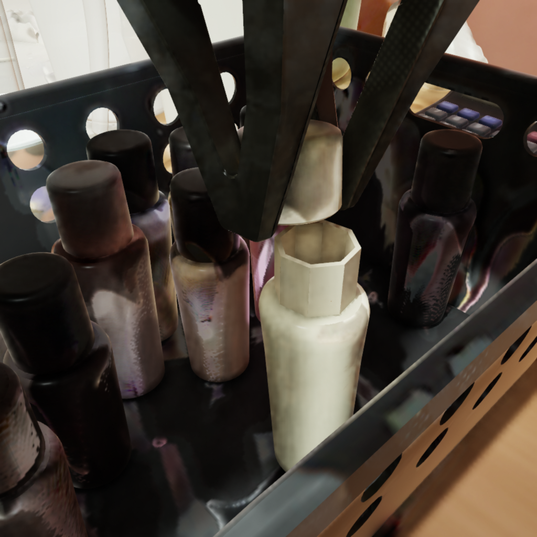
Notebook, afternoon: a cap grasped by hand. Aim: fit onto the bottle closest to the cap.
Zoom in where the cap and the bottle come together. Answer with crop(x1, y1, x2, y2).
crop(110, 60, 370, 320)
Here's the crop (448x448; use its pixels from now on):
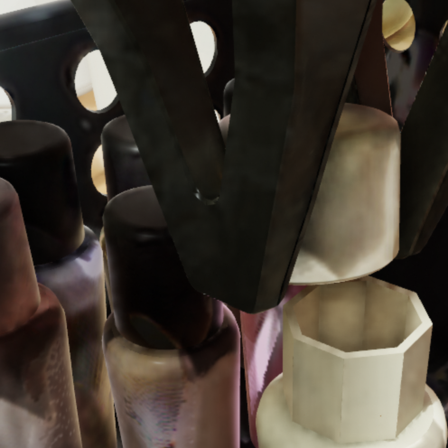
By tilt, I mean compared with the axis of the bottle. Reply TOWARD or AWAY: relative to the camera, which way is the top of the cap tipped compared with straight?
AWAY
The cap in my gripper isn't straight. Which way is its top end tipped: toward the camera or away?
Away from the camera.
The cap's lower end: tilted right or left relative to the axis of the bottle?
right
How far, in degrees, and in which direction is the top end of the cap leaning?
2° to the left
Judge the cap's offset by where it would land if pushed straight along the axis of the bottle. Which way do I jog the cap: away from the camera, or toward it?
toward
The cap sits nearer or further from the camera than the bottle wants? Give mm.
Further, 3.6 mm.
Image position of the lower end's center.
(306, 255)
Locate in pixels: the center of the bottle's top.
(356, 314)
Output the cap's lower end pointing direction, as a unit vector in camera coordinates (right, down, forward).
[0.02, 0.91, 0.41]
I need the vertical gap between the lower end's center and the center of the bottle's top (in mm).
7.9 mm
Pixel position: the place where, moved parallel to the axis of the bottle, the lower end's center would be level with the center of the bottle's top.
(305, 299)
